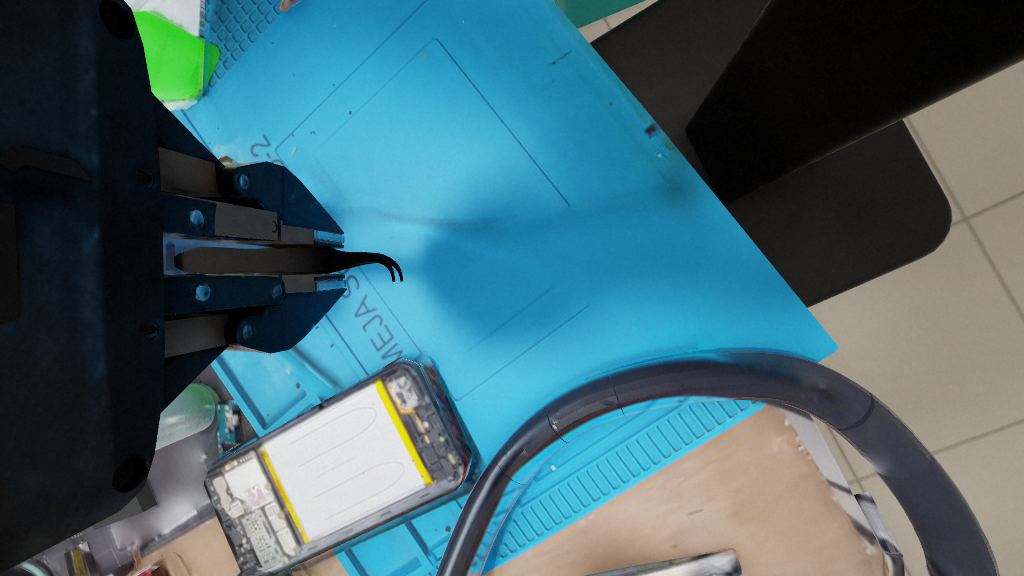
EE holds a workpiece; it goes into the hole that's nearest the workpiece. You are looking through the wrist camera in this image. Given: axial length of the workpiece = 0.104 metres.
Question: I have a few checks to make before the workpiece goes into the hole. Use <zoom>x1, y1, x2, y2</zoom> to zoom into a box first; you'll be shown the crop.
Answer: <zoom>140, 200, 270, 330</zoom>
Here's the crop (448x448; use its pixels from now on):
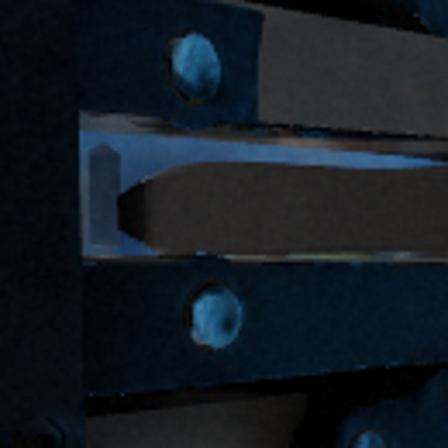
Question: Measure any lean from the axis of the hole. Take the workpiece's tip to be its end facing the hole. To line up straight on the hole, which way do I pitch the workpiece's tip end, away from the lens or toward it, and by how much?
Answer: Toward the lens, 4°
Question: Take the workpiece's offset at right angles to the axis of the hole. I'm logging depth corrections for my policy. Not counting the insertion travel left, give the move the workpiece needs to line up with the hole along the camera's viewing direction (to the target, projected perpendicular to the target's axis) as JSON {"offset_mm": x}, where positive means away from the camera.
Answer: {"offset_mm": -2}
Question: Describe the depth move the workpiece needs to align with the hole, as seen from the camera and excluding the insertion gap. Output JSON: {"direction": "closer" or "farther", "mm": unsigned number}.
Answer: {"direction": "closer", "mm": 2}
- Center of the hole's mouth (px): [105, 198]
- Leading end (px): [127, 213]
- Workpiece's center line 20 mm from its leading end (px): [254, 212]
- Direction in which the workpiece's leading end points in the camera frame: [-0.97, -0.01, 0.26]
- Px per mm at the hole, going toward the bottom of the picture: 8.3
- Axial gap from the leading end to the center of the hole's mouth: 1 mm
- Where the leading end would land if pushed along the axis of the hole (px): [119, 213]
